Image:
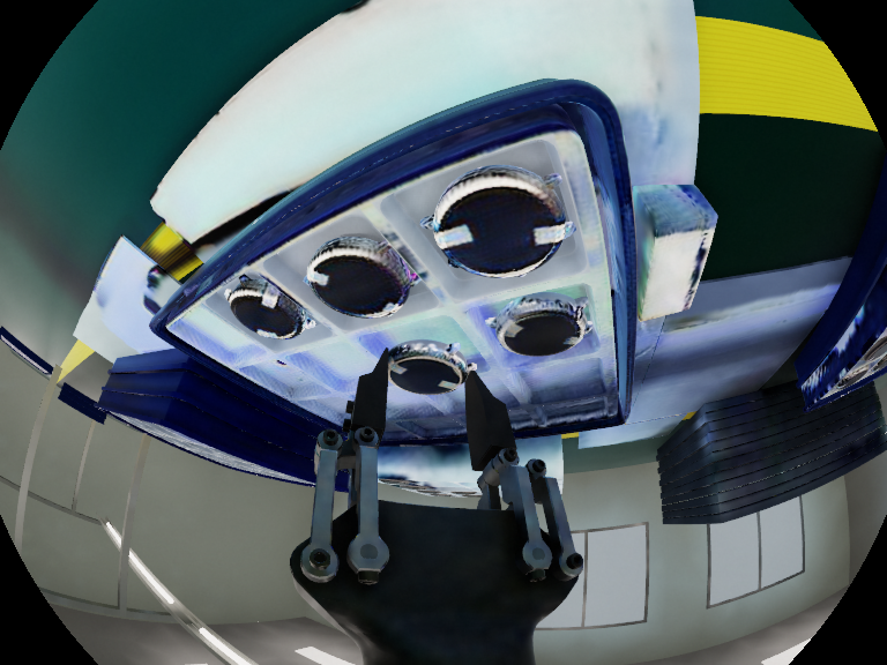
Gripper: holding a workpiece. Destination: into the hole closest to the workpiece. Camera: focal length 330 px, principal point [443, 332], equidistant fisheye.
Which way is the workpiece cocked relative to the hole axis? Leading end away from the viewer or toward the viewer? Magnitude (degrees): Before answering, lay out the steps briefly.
If it were straight, the workpiece would be seen about 62° from end-on
It's seen about 57° from end-on
Its back end leans 62 - 57 = 5° toward the viewer, so its leading end points away from the viewer
Answer: 5 deg away

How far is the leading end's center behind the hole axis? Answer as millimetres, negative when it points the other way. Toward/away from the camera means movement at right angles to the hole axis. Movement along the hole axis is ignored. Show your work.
Leading end at [426, 359], hole at [426, 355]
Gap along the axis ≈ 2.2 mm
Pushed straight in, it lands at [426, 355]
Its miss has a component of 0.0 px away from the viewer
Scale that way ≈ 0.86 px/mm
Offset = 0.0 / 0.86 = 0.0 mm
Answer: 0.0

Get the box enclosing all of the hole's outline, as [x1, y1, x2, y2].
[350, 313, 494, 384]

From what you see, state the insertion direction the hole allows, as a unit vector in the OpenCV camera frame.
[0.06, -0.84, 0.54]

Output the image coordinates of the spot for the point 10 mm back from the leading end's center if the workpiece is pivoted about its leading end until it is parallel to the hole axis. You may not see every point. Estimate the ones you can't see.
[424, 375]
